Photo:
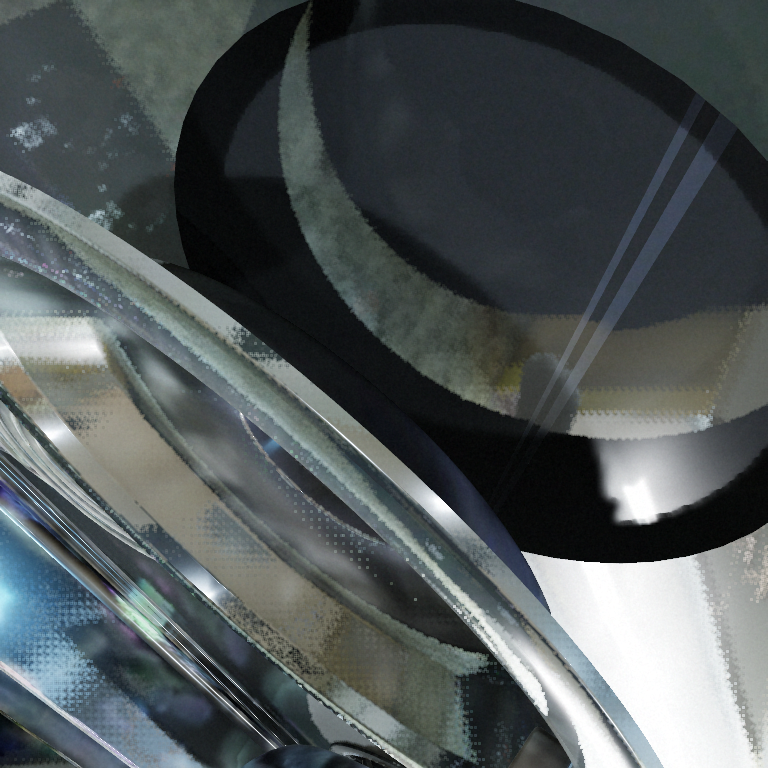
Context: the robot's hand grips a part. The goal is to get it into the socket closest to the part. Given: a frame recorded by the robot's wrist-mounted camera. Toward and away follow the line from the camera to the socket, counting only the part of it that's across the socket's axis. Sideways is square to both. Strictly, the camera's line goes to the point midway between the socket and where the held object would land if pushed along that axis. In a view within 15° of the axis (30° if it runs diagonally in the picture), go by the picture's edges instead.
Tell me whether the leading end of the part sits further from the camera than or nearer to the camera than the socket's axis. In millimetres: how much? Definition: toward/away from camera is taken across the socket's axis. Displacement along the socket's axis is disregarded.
8 mm further
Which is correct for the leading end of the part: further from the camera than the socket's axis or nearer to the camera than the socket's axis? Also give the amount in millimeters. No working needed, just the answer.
8 mm further
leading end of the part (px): [335, 453]
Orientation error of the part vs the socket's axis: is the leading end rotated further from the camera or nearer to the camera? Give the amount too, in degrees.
7° nearer
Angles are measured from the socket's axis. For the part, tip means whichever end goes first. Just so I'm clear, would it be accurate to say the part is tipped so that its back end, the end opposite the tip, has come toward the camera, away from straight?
No
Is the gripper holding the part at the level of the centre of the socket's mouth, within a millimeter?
no
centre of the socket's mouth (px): [451, 349]
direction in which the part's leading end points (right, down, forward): [0.59, -0.66, 0.46]
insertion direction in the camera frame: [0.48, -0.67, 0.57]
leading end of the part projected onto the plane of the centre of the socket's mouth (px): [411, 346]
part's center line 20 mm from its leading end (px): [279, 517]
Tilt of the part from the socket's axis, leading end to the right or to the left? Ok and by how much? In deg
6° right
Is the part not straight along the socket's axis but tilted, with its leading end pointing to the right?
yes
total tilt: 9°
